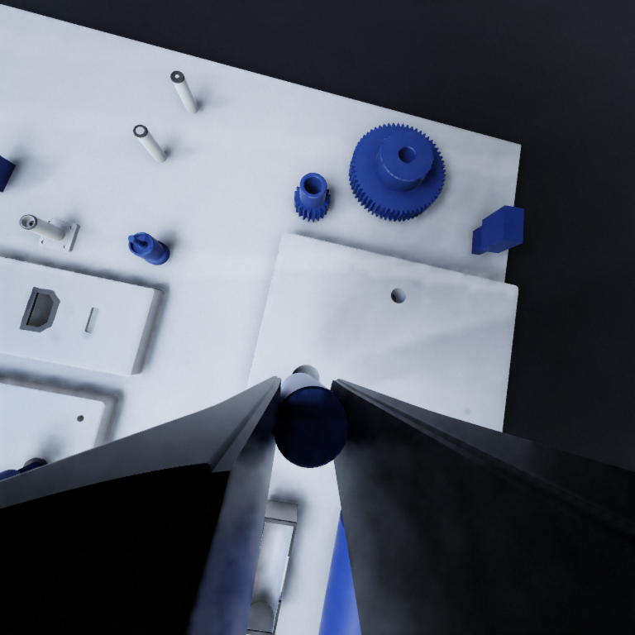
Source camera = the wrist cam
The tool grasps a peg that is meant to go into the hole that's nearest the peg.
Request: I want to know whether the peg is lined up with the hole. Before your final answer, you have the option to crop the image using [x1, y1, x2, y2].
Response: [200, 340, 370, 510]
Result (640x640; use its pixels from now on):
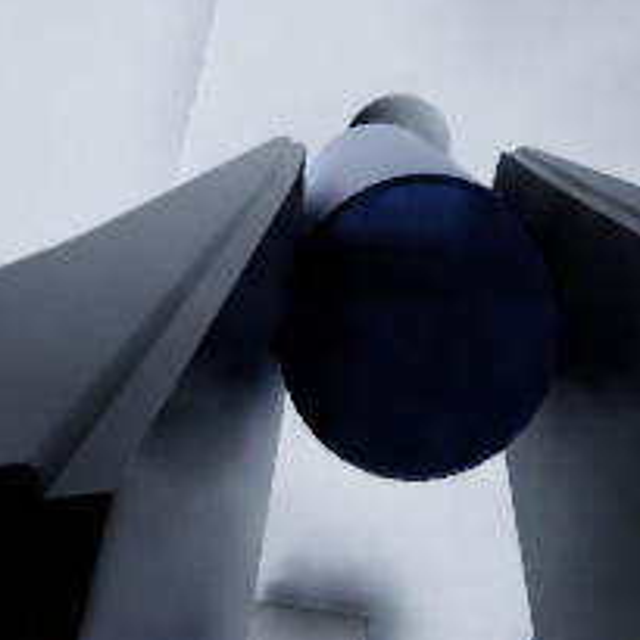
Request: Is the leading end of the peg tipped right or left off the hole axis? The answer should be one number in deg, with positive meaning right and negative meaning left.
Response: -3
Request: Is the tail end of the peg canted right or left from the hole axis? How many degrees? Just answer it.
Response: right, 3 degrees
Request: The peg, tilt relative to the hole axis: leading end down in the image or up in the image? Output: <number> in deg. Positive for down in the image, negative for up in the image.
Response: 5
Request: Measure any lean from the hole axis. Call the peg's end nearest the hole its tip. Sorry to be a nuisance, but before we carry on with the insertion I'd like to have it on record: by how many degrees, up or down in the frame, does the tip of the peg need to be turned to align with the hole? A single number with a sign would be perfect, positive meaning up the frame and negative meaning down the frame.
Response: +5°
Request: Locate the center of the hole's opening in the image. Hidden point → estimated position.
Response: [400, 151]
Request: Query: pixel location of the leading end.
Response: [374, 196]
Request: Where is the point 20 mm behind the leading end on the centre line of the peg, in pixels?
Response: [387, 229]
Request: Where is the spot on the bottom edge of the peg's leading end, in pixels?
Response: [374, 272]
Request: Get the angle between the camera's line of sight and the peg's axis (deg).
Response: 9 degrees
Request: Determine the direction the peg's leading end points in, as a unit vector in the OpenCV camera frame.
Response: [-0.13, 0.18, 0.97]
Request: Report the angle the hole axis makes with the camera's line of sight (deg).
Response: 11 degrees
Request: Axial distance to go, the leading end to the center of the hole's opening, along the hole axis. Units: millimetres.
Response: Unclear when looking along the axis: probably 29 to 43 mm. A side view would help.
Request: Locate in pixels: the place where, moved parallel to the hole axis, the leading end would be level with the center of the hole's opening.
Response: [375, 146]
